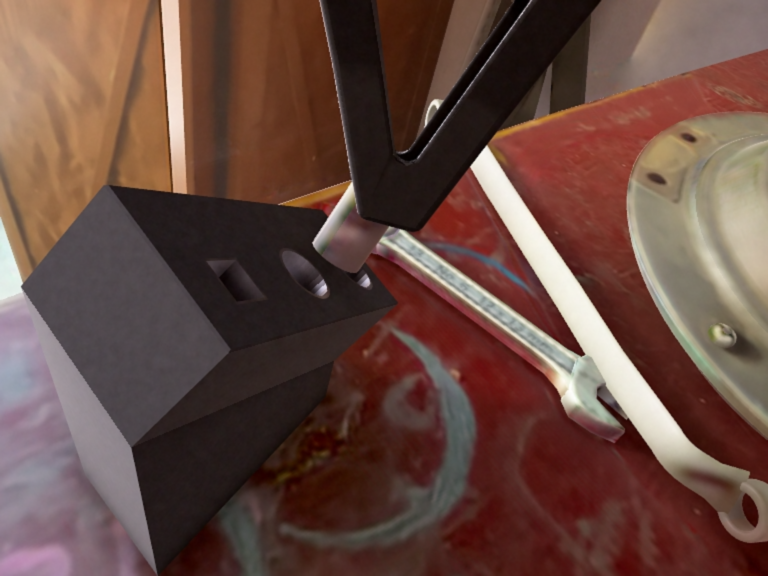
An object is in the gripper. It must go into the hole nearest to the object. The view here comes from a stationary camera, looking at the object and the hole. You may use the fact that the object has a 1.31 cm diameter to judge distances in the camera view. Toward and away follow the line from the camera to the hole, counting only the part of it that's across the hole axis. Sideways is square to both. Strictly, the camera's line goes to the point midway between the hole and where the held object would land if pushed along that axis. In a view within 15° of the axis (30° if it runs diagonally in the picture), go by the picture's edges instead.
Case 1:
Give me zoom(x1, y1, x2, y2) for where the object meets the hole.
zoom(270, 190, 410, 330)
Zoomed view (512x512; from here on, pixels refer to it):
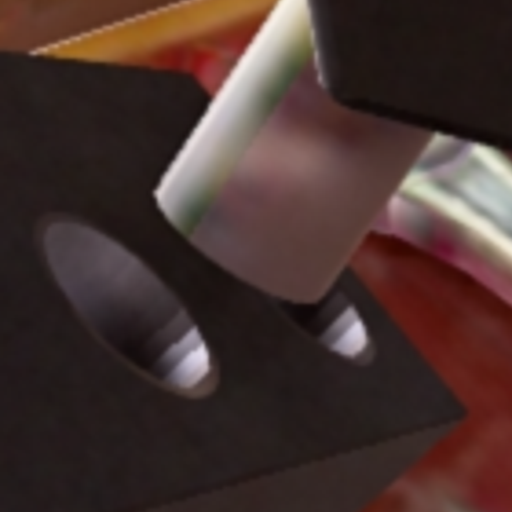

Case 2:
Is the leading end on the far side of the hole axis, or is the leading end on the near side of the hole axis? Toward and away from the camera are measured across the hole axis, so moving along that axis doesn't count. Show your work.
Leading end at x=239, y=243, hole at x=128, y=303
Gap along the axis ≈ 5.8 mm
Pushed straight in, it lands at x=181, y=300
Its miss has a component of 40.1 px to the far side
Scale that way ≈ 5.55 px/mm
Offset = 40.1 / 5.55 = 7.2 mm
Answer: Far side

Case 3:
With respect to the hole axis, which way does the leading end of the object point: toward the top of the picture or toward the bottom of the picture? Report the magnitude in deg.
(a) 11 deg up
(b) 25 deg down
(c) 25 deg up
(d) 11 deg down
d

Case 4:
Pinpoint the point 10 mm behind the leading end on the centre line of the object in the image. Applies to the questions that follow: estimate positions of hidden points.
x=321, y=122

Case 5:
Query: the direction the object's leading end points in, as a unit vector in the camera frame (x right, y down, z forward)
[-0.56, 0.77, 0.30]

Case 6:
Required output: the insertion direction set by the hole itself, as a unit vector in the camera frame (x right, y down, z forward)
[-0.70, 0.64, 0.30]

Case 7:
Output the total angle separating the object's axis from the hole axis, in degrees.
11
